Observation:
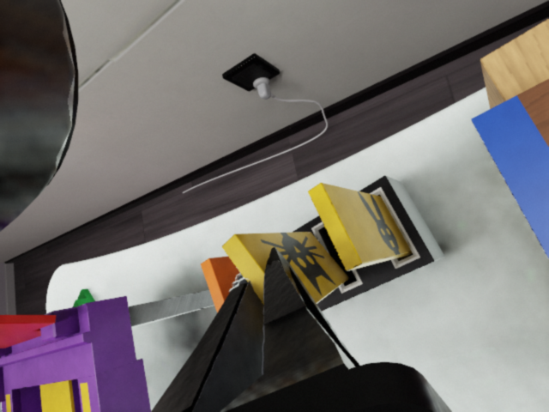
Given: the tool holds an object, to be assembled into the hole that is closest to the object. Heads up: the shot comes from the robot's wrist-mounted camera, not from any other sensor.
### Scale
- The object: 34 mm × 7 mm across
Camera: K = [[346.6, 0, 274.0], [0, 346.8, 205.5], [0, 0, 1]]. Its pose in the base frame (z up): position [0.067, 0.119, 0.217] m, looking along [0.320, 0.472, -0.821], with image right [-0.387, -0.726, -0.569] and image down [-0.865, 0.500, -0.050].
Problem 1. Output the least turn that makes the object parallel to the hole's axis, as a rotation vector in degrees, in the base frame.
[-11, 6, 0]
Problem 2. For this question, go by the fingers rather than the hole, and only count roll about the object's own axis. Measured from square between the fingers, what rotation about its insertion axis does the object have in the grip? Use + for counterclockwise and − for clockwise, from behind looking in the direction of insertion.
13°
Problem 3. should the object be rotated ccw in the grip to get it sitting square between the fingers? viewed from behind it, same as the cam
no
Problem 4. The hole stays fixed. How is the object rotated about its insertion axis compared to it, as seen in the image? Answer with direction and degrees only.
counterclockwise 13 degrees
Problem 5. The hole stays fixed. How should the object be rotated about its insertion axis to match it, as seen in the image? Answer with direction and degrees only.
clockwise 13 degrees
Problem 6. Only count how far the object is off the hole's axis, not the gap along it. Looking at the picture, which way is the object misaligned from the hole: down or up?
Down
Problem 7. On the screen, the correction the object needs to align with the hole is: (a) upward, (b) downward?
(a) upward
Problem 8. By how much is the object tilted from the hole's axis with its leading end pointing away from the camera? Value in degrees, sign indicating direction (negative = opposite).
+13
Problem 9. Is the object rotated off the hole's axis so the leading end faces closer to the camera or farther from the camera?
Farther
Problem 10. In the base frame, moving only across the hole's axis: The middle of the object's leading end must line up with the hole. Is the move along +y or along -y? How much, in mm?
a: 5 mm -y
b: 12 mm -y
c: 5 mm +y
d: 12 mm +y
a
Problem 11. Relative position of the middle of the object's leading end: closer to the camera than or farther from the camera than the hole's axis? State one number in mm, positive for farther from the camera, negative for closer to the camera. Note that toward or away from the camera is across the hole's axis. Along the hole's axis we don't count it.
+5
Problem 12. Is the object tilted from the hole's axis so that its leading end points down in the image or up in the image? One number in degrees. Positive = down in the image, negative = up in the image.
-2
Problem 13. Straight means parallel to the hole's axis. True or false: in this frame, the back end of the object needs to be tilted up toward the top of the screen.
True
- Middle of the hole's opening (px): [335, 254]
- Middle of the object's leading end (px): [324, 257]
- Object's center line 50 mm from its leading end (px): [297, 266]
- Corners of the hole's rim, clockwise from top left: [314, 229], [328, 221], [358, 281], [343, 289]
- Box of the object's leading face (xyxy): [301, 231, 349, 285]
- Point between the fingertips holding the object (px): [272, 265]
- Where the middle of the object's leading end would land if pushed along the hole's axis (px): [328, 257]
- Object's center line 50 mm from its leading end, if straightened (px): [275, 266]
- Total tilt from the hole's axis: 13°
